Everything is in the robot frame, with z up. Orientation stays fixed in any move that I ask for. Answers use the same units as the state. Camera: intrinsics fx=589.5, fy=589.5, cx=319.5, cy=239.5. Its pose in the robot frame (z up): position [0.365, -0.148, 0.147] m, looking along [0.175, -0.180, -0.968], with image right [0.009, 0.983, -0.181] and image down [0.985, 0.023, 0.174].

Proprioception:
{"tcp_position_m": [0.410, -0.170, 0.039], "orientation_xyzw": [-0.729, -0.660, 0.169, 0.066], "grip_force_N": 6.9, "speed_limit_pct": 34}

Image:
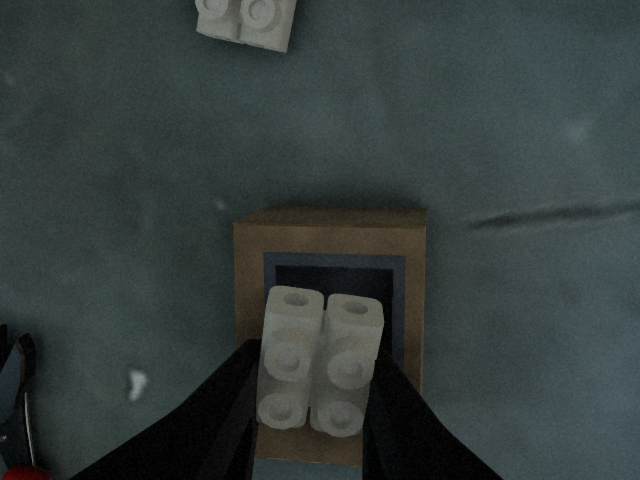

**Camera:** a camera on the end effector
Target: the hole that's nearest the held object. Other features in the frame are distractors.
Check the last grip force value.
6.9 N
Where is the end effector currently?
[0.410, -0.170, 0.039]
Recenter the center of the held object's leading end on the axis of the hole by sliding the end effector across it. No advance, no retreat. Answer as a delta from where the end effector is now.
[0.000, 0.002, 0.000]
